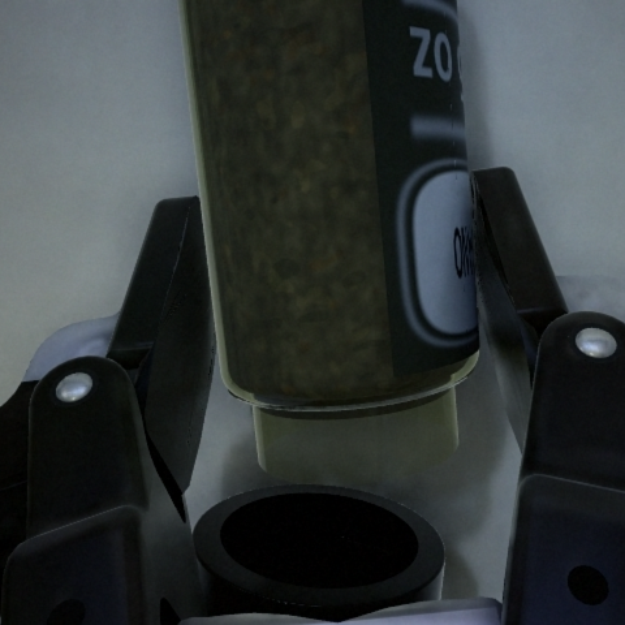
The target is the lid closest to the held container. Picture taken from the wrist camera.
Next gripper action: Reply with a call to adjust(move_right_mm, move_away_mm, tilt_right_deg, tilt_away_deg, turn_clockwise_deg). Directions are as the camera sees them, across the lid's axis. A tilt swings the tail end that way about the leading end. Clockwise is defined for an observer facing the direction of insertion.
adjust(-5.2, 0.4, 11, -1, 0)
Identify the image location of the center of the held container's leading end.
(358, 446)
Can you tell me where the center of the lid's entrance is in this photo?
(320, 533)
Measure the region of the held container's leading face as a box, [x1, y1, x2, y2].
[258, 416, 458, 485]
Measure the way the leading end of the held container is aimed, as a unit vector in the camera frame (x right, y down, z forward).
[0.09, 0.99, 0.13]
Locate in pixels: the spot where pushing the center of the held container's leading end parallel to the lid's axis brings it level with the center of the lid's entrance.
(349, 537)
